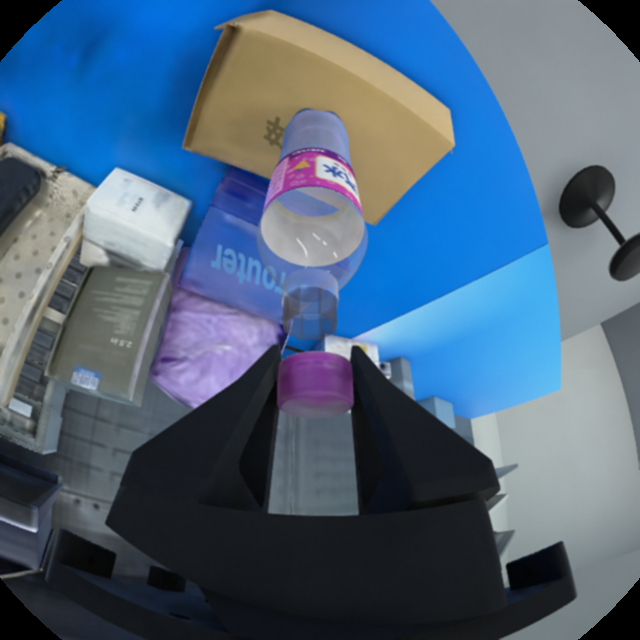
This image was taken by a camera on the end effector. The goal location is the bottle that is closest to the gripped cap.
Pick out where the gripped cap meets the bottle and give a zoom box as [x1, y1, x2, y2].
[250, 270, 420, 440]
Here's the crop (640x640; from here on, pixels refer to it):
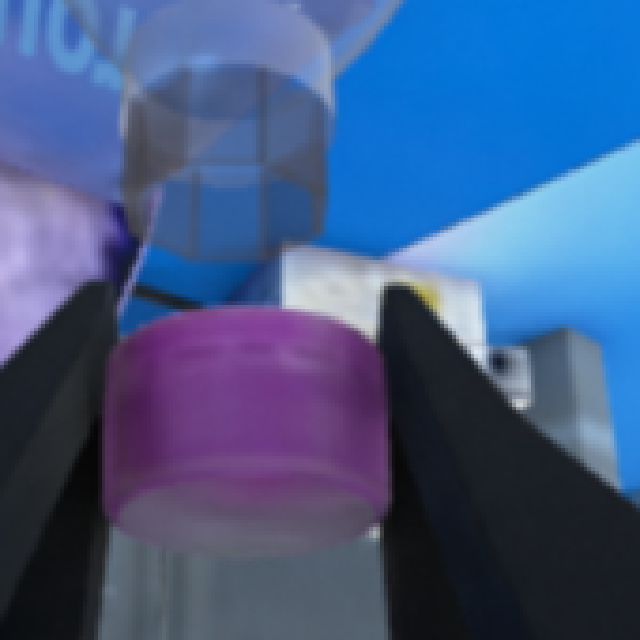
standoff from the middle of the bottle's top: 19 mm
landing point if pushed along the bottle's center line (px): (246, 221)
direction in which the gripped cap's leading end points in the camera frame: [-0.02, -0.81, 0.59]
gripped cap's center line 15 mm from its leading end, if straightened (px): (244, 506)
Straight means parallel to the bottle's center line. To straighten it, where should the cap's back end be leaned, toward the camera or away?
It should be leaned away from the camera.
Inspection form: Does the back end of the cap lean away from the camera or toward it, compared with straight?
The back end leans 4° toward the camera.
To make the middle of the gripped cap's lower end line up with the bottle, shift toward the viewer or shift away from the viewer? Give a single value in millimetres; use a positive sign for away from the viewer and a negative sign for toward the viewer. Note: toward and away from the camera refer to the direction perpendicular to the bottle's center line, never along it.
-2
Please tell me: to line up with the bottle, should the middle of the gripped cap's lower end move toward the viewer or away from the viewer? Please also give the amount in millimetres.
toward, 2 mm
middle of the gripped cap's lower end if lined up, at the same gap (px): (222, 367)
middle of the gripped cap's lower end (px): (245, 372)
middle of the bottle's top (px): (225, 214)
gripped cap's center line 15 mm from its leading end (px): (246, 503)
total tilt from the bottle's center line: 4°
